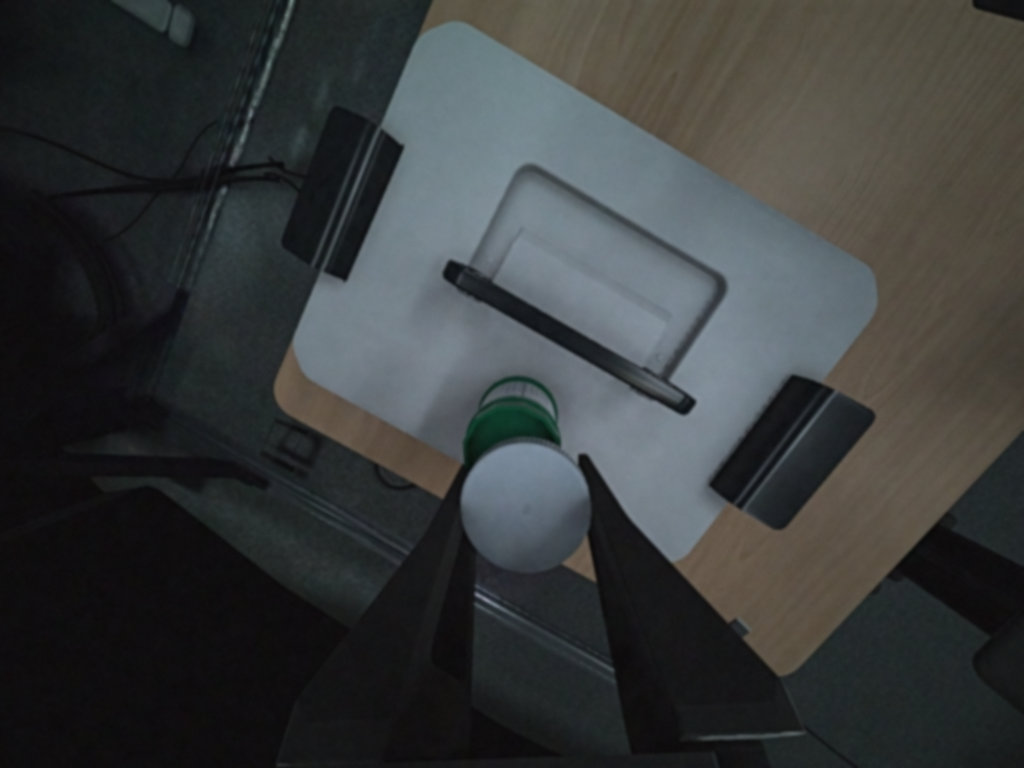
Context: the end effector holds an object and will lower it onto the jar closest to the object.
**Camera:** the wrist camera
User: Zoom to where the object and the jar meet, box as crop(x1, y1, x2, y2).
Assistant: crop(420, 310, 680, 570)
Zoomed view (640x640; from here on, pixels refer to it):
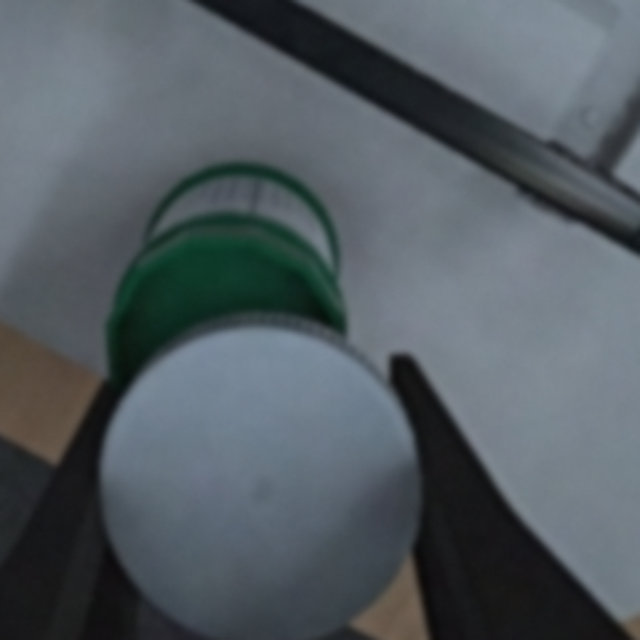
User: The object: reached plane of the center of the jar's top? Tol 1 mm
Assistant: no
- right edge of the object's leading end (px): [413, 482]
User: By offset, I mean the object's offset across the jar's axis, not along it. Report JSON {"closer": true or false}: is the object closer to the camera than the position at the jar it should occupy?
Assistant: {"closer": false}
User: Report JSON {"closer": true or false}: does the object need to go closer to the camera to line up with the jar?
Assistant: {"closer": true}
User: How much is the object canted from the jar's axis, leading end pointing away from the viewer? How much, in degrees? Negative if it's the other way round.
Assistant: 10
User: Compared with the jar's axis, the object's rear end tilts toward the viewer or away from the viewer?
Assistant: toward
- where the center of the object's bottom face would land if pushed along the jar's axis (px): [262, 433]
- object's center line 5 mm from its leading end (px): [259, 476]
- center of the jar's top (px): [225, 353]
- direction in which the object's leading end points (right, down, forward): [0.08, -0.01, 1.00]
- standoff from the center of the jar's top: 8.5 mm
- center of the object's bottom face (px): [260, 463]
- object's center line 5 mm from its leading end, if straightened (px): [260, 482]
